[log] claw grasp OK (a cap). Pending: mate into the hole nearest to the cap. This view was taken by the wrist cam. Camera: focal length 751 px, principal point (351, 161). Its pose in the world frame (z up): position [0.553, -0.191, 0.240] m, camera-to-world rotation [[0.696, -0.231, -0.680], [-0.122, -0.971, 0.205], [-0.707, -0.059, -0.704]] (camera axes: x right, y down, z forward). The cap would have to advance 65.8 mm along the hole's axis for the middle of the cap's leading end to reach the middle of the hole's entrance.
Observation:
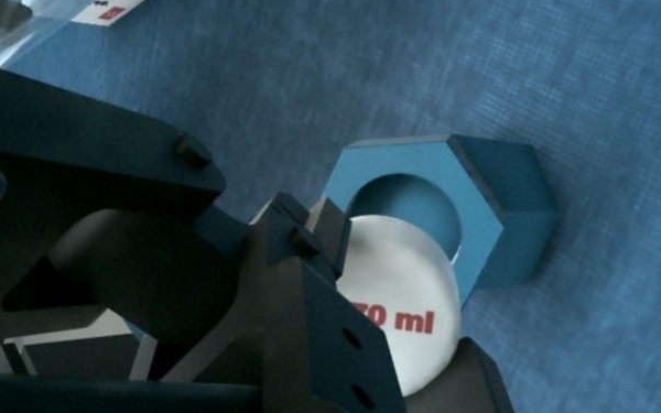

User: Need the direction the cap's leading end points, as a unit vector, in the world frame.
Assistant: [-0.54, 0.41, -0.73]
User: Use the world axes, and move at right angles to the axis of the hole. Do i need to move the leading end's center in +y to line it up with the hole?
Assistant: no
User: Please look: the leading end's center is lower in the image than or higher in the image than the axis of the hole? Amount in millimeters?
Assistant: higher, 1 mm
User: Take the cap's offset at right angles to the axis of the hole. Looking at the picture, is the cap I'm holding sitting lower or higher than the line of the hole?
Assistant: higher
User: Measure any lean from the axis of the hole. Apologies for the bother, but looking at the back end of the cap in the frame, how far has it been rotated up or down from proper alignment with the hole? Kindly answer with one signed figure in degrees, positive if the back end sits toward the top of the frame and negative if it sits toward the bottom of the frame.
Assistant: -7°
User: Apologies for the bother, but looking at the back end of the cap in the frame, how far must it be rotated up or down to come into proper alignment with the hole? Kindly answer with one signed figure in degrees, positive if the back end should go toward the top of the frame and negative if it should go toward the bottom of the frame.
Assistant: +7°
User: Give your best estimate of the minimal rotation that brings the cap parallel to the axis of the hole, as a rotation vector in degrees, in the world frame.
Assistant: [-7, -4, 3]
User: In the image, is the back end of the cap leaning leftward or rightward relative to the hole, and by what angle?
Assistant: Rightward, 5°
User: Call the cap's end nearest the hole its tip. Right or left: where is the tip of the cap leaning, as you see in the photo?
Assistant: left
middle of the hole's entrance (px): (401, 232)
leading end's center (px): (378, 288)
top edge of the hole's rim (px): (401, 172)
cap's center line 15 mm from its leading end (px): (373, 320)
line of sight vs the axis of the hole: 13°
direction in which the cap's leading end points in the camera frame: [0.09, -0.23, 0.97]
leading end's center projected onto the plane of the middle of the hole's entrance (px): (411, 227)
